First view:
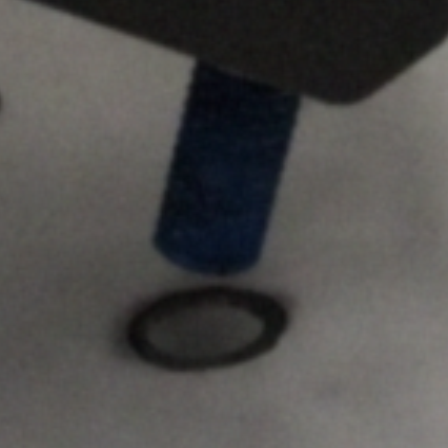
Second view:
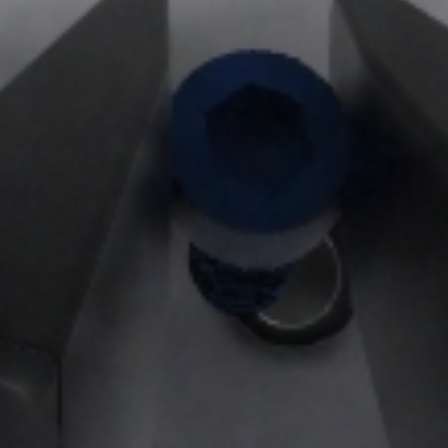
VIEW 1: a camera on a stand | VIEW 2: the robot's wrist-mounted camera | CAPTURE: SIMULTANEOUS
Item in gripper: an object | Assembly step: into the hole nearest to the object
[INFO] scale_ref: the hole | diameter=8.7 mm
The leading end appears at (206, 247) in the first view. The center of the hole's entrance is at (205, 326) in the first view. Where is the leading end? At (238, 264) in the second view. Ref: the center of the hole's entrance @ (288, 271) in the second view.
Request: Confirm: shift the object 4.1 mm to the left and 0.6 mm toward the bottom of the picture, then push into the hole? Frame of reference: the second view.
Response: Not yet. That move goes the wrong way. Swing the object's back end 4.0° to the left and 16.6° toward the bottom of the picture, pivoting on its leading end. Shift the object 4.1 mm to the right and 0.6 mm toward the bottom of the picture. Then guide it straight in.
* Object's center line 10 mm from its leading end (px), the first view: (235, 133)
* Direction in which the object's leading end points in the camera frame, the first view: [-0.29, 0.80, 0.52]
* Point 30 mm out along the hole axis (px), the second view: (296, 274)
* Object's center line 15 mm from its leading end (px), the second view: (247, 202)
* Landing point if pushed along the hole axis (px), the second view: (239, 264)
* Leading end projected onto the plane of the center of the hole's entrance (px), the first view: (211, 298)
